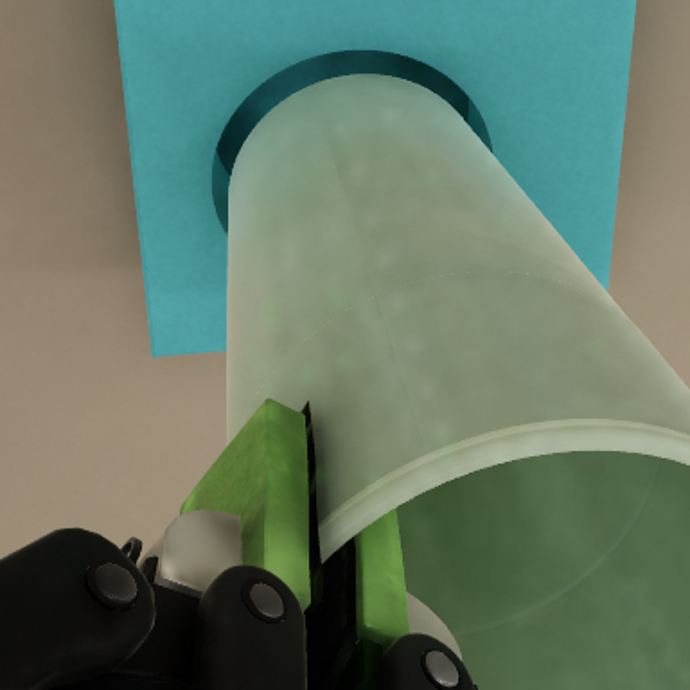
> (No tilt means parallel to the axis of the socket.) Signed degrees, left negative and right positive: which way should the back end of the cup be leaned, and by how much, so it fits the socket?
-3.7°

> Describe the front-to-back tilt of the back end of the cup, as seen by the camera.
Leaning toward the camera

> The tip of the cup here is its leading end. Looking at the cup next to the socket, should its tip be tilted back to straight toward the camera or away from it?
Its tip should be tilted back toward the camera.

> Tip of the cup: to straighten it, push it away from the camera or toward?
Toward
